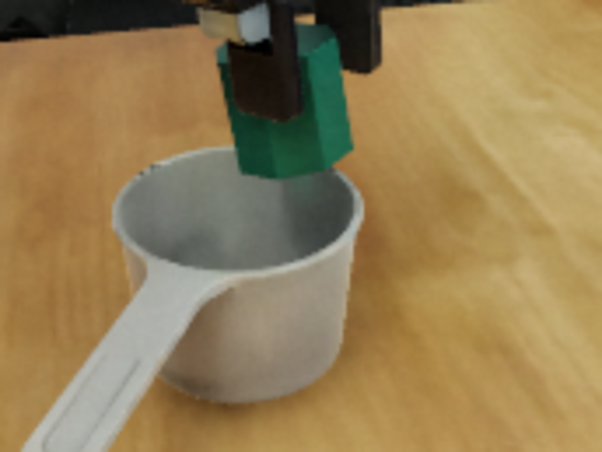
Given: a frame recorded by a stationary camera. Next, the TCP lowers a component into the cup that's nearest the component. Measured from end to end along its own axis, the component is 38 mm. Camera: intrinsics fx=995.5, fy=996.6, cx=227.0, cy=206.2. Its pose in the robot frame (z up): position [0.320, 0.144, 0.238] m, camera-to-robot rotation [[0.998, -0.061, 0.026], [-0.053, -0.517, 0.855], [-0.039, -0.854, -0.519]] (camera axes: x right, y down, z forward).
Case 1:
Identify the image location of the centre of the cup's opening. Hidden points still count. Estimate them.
(236, 203)
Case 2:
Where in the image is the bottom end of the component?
(294, 153)
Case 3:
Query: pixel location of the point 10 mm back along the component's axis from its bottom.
(289, 125)
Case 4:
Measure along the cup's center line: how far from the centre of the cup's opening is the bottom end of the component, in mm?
22.2 mm
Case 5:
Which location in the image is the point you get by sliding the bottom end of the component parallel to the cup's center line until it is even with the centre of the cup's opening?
(294, 210)
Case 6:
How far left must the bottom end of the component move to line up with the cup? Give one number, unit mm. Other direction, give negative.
19.7
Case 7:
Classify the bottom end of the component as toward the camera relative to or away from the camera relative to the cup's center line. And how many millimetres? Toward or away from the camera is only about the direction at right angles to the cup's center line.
Can't tell exactly from this view: probably between 10.0 mm toward and 0.0 mm. A closer look or another angle would help.
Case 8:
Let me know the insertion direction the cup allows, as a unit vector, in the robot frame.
[0.00, 0.00, -1.00]
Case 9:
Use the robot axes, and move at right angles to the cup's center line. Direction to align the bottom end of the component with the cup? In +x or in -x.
-x
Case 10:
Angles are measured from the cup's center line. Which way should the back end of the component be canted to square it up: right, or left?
It should be canted right.
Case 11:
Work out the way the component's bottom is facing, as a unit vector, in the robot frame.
[0.15, -0.09, -0.98]
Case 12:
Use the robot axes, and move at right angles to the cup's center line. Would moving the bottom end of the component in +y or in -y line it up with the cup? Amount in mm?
Unclear from this view: somewhere between 2.0 mm +y and 12.0 mm +y. I'd look again from closer, or from another side.
